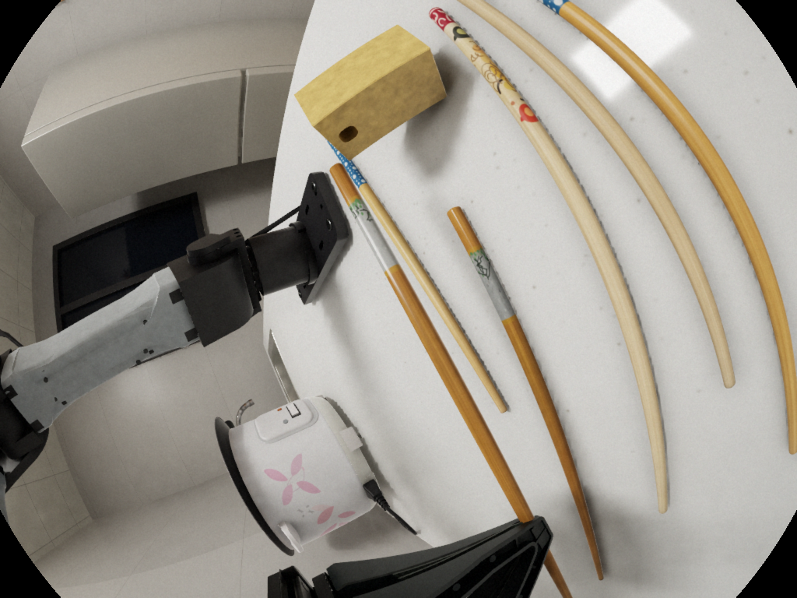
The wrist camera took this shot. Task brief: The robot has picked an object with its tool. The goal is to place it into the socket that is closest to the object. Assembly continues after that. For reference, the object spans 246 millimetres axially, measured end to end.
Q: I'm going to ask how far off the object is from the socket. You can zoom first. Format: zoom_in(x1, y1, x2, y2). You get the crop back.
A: zoom_in(280, 100, 390, 210)
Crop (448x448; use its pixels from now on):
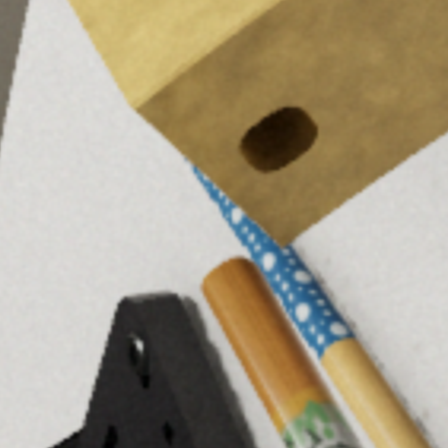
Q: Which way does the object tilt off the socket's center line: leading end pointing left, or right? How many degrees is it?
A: 0 degrees
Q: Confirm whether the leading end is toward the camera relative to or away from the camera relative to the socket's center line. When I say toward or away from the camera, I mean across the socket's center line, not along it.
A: Away
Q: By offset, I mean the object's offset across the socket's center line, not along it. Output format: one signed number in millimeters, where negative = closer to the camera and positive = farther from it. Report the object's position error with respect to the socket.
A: 12.8
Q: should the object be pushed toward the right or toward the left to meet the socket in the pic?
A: toward the right
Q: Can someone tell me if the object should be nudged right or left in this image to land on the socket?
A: It should be nudged right.
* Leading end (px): (228, 276)
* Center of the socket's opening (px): (279, 139)
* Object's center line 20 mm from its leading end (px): (300, 403)
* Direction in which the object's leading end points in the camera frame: [-0.46, -0.86, 0.22]
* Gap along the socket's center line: 2.2 mm
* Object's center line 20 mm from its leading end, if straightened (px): (300, 401)
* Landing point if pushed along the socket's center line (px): (221, 263)
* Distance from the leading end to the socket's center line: 17.8 mm
